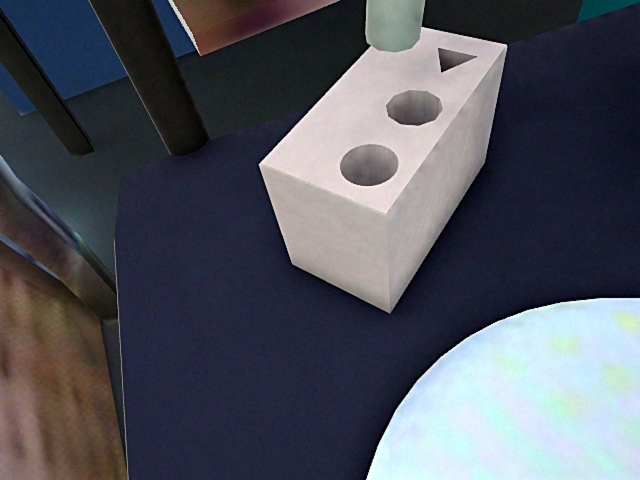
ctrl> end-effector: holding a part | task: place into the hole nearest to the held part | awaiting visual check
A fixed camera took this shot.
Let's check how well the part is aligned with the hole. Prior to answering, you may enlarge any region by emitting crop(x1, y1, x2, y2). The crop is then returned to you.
crop(310, 0, 500, 190)
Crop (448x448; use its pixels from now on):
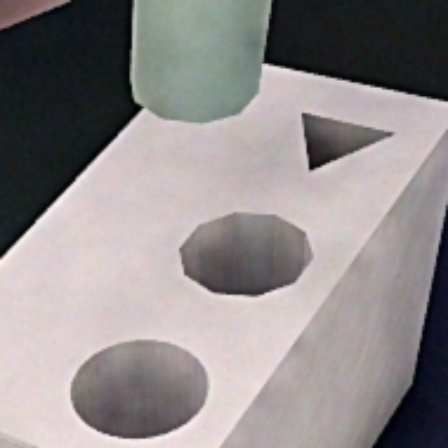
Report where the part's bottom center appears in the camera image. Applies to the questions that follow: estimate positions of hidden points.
[193, 85]
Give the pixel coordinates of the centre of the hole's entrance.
[245, 253]
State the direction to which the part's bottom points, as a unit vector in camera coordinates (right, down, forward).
[0.04, 0.56, 0.83]
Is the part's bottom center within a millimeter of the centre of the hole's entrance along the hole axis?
No
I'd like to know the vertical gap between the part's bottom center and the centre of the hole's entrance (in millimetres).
21.4 mm
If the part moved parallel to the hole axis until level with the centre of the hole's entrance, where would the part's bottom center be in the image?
[196, 257]
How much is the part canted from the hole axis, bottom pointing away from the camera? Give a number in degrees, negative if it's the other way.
2
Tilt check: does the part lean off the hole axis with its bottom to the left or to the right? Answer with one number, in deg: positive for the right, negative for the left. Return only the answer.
-6
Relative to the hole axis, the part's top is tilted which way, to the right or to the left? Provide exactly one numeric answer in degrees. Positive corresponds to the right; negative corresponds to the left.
6
